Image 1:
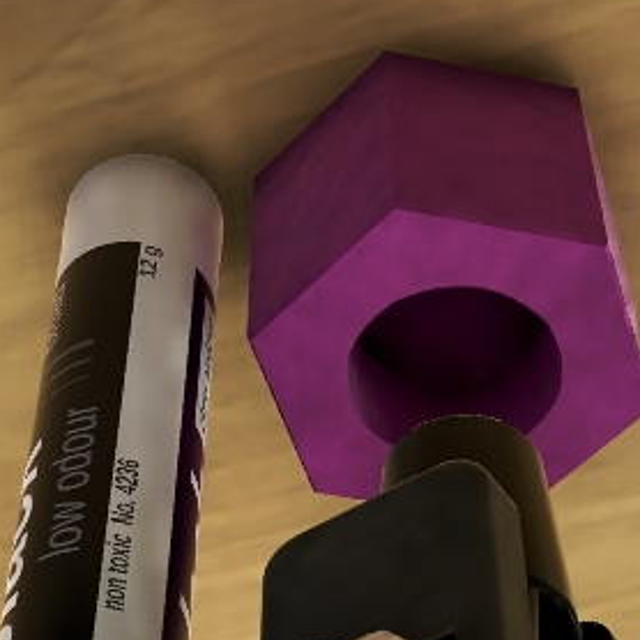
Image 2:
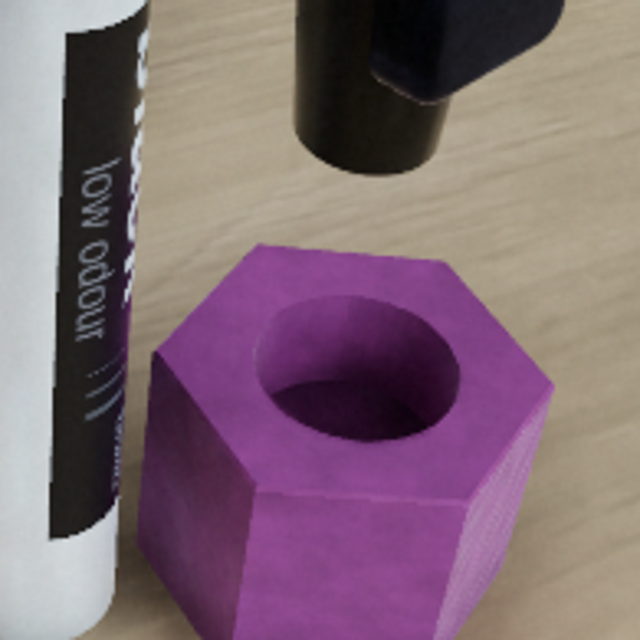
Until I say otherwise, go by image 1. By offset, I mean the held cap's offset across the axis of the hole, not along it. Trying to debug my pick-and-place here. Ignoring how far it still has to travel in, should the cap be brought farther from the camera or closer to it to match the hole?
Farther
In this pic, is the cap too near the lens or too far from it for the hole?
Too near
